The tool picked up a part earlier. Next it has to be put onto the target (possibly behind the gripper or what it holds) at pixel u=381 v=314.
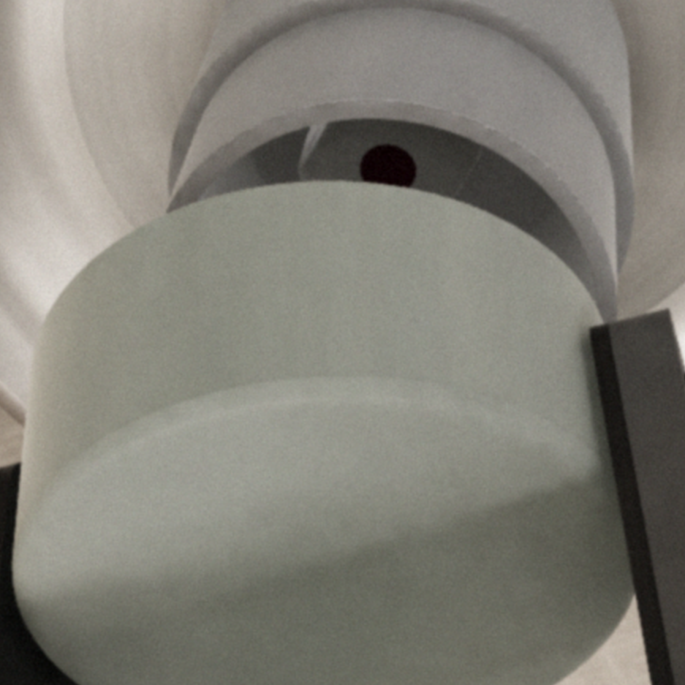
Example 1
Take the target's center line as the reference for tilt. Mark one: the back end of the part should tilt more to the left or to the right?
left

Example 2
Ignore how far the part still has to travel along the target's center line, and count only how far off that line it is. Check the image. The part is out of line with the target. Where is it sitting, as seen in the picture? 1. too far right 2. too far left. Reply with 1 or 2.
2

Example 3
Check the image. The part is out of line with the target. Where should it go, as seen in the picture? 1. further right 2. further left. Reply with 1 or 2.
1

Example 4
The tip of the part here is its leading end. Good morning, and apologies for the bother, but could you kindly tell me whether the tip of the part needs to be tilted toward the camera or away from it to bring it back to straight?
Away

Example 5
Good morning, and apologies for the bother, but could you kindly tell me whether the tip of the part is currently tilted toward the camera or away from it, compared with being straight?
Toward
